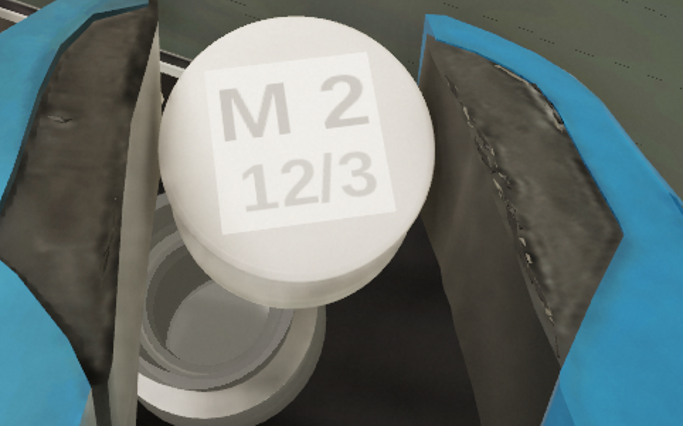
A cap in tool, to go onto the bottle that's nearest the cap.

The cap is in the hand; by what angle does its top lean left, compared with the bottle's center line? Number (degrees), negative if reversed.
0
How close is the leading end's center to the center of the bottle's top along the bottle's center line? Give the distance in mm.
Can't tell exactly when looking along the axis: about 2 to 18 mm. A look from the side would help.
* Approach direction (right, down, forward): [-0.04, 0.36, 0.93]
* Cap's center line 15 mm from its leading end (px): (295, 161)
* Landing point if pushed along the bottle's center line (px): (291, 197)
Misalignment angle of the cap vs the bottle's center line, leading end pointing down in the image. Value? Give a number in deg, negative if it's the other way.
-1
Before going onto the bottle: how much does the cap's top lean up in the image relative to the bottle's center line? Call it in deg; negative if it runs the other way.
-1
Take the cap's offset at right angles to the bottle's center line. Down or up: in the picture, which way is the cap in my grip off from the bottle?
up
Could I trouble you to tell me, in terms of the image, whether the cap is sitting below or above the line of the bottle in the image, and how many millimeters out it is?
Above, 15 mm
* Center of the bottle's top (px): (197, 283)
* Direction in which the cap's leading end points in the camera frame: [-0.04, 0.35, 0.94]
